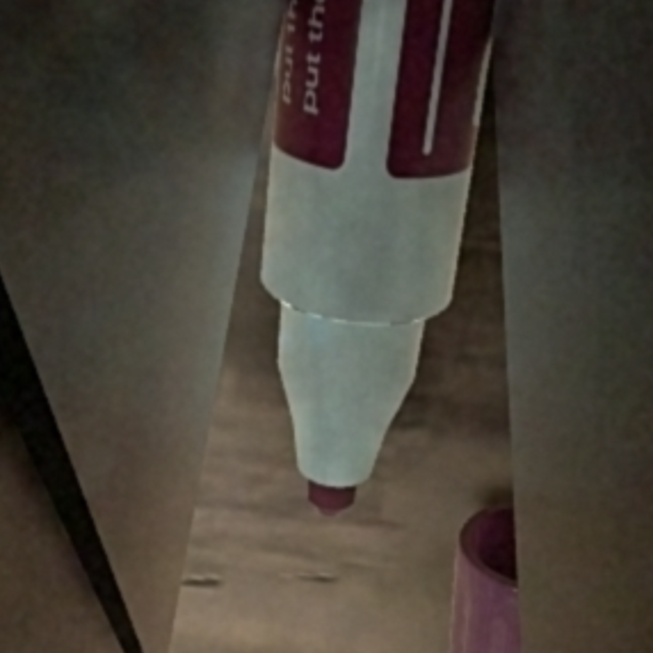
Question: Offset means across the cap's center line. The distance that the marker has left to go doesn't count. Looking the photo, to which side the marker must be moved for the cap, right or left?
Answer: Right

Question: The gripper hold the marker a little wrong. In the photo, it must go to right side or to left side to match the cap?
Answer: Right side

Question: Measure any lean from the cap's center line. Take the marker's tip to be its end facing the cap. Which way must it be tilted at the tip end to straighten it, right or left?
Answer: right
